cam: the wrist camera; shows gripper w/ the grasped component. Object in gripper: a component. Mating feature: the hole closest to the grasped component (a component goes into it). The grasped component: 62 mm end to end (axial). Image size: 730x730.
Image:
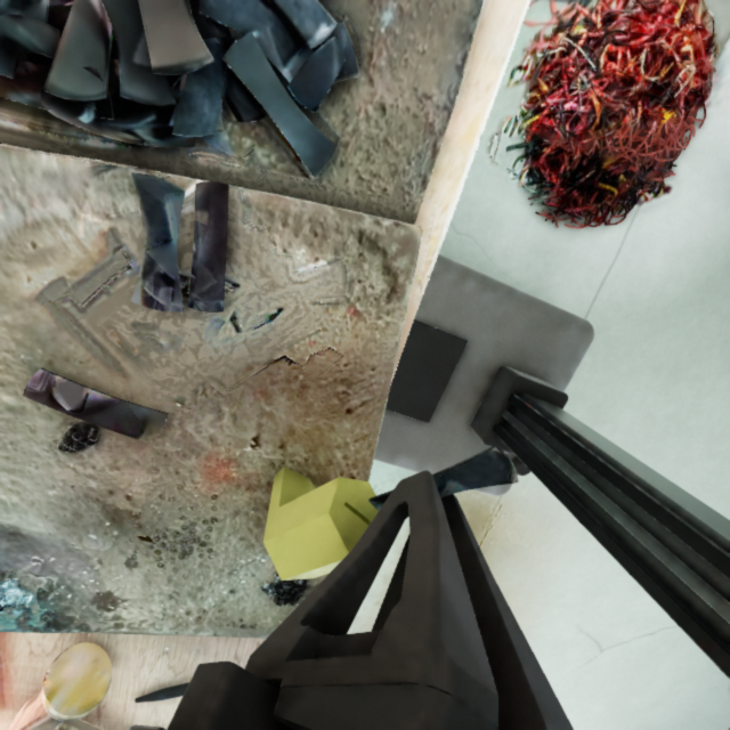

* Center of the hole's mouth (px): (360, 515)
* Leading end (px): (381, 512)
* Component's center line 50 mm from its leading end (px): (482, 472)
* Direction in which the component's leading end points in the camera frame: [-0.70, 0.48, 0.52]
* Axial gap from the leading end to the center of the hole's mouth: 5.2 mm
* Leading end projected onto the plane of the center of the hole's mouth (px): (372, 515)

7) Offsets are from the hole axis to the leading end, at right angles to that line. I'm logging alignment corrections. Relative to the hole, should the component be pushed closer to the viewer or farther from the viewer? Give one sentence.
It should be pushed closer to the viewer.

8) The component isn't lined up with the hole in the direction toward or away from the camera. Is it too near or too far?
Too far

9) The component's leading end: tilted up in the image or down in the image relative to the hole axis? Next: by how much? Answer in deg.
0°

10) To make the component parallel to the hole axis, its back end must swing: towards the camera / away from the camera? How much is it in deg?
0°
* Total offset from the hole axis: 7.4 mm
